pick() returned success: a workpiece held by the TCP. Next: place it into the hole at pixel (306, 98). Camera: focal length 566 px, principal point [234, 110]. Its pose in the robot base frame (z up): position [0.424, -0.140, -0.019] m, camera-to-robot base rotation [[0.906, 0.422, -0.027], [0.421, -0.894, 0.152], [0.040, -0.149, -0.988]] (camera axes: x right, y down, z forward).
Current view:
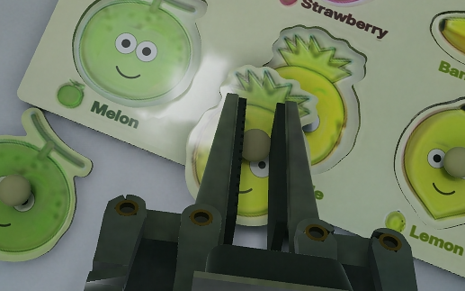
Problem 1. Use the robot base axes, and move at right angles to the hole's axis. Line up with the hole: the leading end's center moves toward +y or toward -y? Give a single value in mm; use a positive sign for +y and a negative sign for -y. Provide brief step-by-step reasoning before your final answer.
Move to the right ≈ 23.9 mm, along [0.91, 0.42, 0.00]
Move toward the bottom of the picture ≈ -20.6 mm, along [0.42, -0.91, 0.00]
y: 23.9 × 0.42 + -20.6 × -0.91 = 28.8 mm
Answer: 28.8

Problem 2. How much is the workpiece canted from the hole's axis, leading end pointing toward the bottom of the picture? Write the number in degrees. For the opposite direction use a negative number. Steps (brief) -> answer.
Leading end at [252, 144]
10 mm back along its center line: [254, 141]
If it were straight, that would be at [254, 141]
The difference has a component of 0.2 px toward the top of the picture
At about 2.62 px/mm, that's 0.2 / 2.62 = 0.1 mm
Its back end leans asin(0.1 / 10) = 1° that way, so its leading end points toward the bottom of the picture
Answer: 1

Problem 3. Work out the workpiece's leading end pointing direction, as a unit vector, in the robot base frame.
[0.00, -0.01, -1.00]

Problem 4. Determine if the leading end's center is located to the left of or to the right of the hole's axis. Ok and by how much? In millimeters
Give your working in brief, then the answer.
Leading end at [252, 144], hole at [306, 98]
Gap along the axis ≈ 10.9 mm
Pushed straight in, it lands at [250, 146]
Its miss has a component of 56.4 px to the left
Scale that way ≈ 2.36 px/mm
Offset = 56.4 / 2.36 = 23.9 mm
Answer: 23.9 mm left

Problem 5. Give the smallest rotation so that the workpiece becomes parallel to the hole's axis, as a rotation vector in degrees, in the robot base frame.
[0, 0, 0]

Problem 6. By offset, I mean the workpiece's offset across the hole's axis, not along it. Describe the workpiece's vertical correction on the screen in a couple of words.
Move it up

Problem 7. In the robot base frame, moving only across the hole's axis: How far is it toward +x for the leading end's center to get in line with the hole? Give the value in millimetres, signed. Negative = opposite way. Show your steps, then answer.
Move to the right ≈ 23.9 mm, along [0.91, 0.42, 0.00]
Move toward the bottom of the picture ≈ -20.6 mm, along [0.42, -0.91, 0.00]
x: 23.9 × 0.91 + -20.6 × 0.42 = 13.1 mm
Answer: 13.1

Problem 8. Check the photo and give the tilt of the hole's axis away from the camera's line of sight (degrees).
14
